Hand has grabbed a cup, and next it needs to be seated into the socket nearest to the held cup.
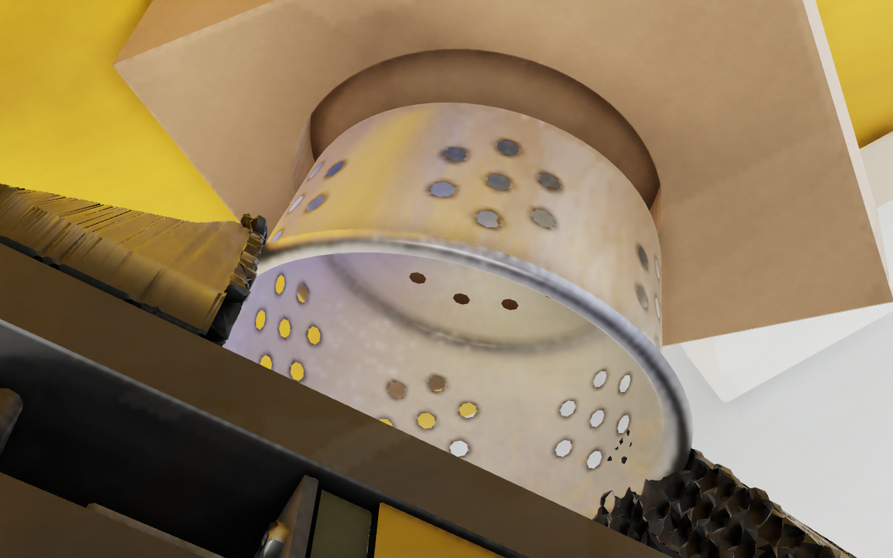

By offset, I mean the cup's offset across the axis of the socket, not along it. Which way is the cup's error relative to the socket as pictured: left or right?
Right
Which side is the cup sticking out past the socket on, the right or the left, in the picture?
right
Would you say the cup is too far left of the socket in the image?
No
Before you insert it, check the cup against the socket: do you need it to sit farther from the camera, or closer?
Farther
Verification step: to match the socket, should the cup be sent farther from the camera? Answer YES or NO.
YES
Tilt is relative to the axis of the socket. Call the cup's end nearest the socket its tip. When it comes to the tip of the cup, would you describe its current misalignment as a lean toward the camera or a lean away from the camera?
Toward
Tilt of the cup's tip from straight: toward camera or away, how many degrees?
Toward, 4°
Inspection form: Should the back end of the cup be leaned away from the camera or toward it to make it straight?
The back end should be leaned 4° toward the camera.
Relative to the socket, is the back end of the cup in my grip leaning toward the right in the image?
No
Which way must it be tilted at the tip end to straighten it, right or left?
left
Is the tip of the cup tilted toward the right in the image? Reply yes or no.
yes
